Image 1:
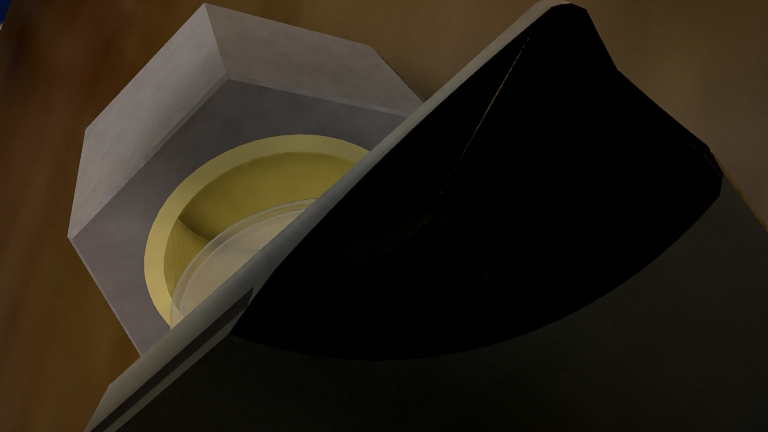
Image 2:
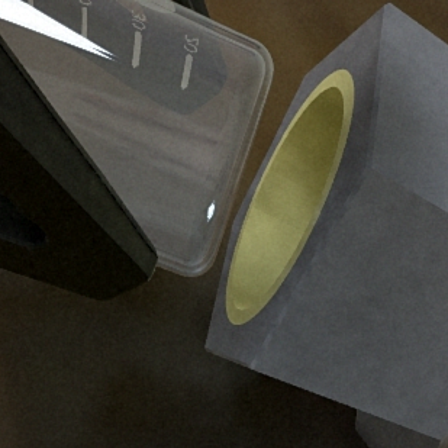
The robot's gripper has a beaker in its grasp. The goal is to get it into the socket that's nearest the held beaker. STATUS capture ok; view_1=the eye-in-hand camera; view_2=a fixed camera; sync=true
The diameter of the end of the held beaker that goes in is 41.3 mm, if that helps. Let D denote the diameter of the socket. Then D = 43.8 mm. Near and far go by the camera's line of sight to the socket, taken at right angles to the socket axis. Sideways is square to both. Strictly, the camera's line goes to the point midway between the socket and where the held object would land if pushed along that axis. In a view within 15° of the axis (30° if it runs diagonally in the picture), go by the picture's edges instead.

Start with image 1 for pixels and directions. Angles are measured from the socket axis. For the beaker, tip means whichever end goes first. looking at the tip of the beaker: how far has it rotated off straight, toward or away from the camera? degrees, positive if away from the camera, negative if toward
-12°
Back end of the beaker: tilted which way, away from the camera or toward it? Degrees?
Away from the camera, 12°
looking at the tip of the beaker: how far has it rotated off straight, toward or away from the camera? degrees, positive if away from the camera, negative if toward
-12°
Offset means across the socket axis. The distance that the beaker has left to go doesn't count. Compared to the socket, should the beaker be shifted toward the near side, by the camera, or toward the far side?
Toward the far side, 2.7 mm.
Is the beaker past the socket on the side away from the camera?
No
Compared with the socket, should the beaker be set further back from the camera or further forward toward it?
Further back
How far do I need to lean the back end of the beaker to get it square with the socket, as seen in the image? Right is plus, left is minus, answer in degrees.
-2°
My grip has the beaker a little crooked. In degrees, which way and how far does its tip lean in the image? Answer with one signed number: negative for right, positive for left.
2°
